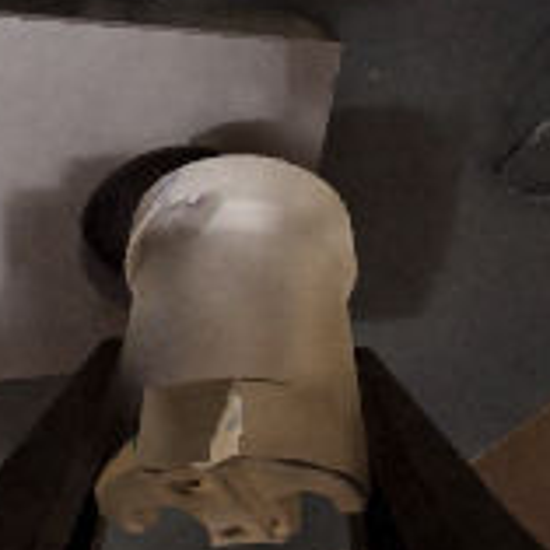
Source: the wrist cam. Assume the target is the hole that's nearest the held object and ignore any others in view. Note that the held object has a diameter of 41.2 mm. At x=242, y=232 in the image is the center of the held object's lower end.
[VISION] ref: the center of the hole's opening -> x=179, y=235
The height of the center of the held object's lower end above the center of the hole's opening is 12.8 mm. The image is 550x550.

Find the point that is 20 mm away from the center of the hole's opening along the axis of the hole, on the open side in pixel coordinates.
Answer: x=194, y=297
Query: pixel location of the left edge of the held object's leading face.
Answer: x=137, y=244
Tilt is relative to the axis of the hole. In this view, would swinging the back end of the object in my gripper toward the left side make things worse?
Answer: Yes
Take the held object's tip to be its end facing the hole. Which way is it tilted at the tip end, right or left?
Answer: right
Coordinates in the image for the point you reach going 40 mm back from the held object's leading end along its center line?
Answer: x=236, y=470
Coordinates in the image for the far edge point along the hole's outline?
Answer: x=205, y=308
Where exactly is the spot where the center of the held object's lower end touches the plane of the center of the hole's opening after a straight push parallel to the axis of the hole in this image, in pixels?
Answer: x=227, y=199
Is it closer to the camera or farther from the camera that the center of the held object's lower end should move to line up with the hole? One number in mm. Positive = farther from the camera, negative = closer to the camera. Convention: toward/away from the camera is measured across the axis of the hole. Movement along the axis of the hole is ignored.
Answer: 4
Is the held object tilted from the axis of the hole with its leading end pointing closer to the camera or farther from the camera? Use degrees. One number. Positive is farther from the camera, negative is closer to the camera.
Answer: -12.9
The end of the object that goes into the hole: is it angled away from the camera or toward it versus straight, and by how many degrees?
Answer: Toward the camera, 12.9°
